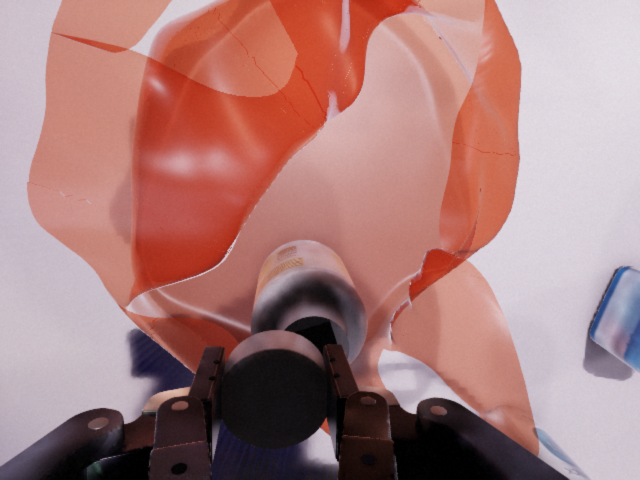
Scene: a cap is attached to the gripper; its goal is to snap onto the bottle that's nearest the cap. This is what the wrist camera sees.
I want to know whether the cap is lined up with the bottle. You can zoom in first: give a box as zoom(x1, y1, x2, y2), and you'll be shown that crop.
zoom(160, 220, 380, 440)
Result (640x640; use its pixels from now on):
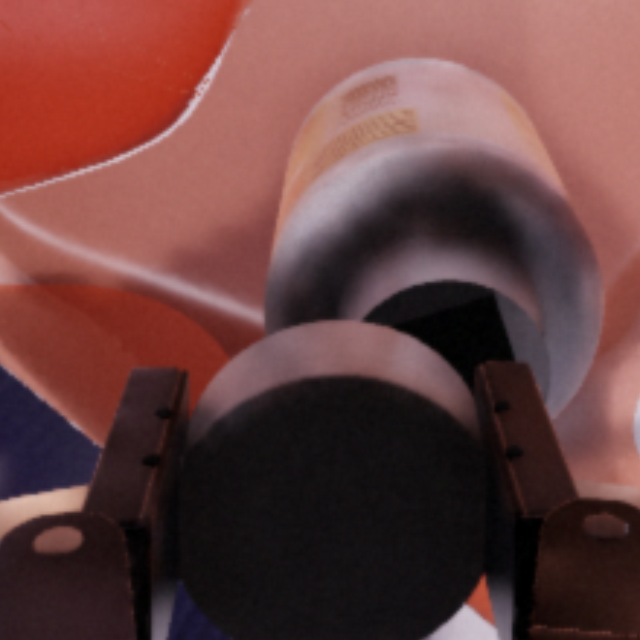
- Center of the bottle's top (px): [445, 379]
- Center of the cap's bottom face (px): [336, 460]
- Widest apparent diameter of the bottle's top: 214 px
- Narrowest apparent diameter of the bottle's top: 193 px
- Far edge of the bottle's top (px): [449, 476]
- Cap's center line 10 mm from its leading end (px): [335, 504]
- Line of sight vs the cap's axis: 31°
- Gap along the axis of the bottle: 0.0180 m
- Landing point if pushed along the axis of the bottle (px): [339, 393]
